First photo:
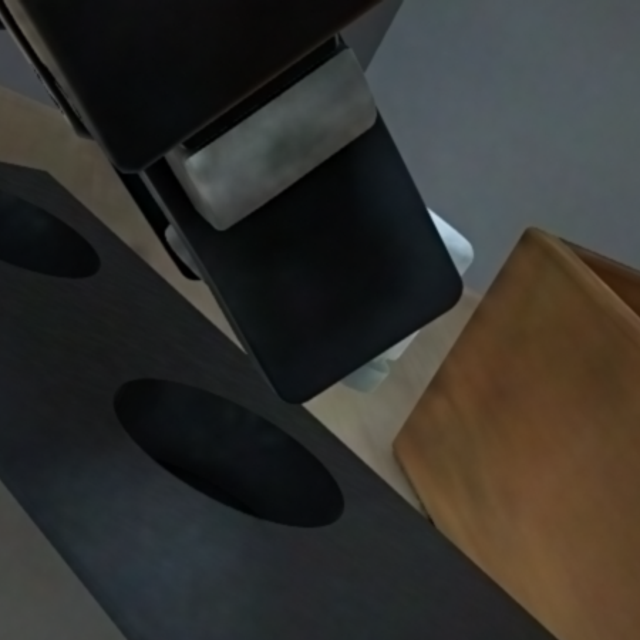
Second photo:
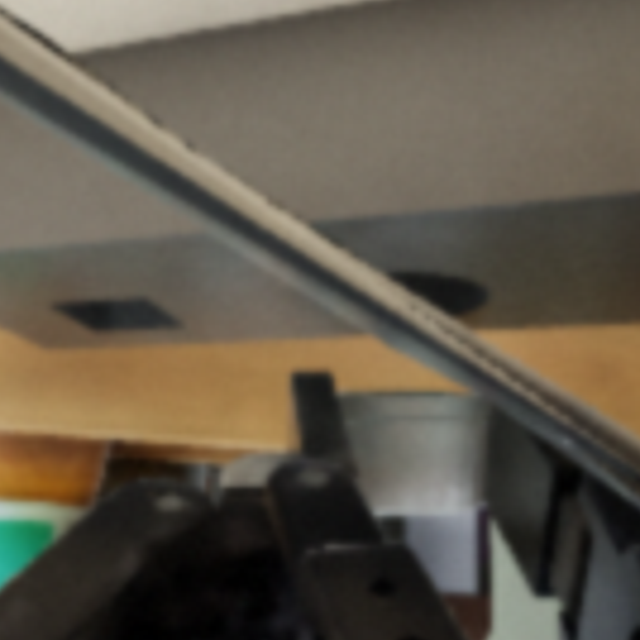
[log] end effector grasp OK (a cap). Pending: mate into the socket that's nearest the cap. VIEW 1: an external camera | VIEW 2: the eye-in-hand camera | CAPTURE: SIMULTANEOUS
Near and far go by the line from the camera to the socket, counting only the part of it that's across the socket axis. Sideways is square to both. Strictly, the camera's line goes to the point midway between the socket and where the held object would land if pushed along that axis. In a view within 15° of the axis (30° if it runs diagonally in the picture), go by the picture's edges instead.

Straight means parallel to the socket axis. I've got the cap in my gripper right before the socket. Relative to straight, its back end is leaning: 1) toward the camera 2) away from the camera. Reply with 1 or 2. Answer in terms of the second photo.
2
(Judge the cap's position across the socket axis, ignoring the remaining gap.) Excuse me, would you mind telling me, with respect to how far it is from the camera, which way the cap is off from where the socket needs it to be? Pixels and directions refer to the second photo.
Too near the camera
